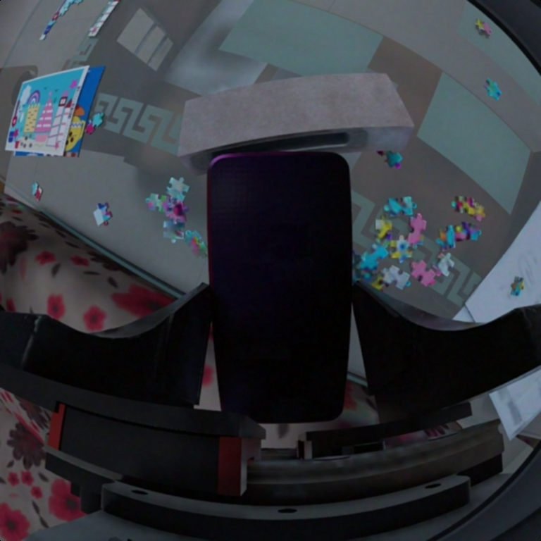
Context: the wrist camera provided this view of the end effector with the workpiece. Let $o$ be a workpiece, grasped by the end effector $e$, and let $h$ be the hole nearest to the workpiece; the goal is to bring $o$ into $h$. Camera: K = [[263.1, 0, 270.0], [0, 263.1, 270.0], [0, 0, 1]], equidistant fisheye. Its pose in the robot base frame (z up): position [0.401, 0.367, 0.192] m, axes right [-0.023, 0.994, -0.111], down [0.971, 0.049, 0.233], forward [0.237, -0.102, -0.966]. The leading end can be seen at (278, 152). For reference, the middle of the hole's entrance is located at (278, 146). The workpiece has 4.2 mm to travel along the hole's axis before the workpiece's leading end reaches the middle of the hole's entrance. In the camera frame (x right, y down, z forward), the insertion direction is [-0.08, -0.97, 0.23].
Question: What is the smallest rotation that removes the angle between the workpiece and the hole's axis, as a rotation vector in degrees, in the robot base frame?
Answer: [0, -19, 6]
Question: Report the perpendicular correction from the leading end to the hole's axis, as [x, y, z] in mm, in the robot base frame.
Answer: [-0.1, 0.3, 0.2]
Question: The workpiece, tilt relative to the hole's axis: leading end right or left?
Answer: right
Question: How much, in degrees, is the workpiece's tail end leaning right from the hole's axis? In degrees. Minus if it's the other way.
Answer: -5
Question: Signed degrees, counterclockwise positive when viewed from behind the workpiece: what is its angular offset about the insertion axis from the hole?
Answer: -7
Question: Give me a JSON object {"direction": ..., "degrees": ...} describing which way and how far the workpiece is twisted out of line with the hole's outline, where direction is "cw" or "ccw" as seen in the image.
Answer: {"direction": "cw", "degrees": 7}
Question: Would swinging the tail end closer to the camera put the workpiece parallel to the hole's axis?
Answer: yes
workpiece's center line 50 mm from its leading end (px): (280, 238)
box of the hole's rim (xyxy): [207, 133, 349, 164]
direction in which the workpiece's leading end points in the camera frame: [-0.02, -0.99, -0.10]
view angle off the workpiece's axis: 70°
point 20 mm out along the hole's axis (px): (281, 174)
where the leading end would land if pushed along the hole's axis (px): (277, 147)
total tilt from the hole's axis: 19°
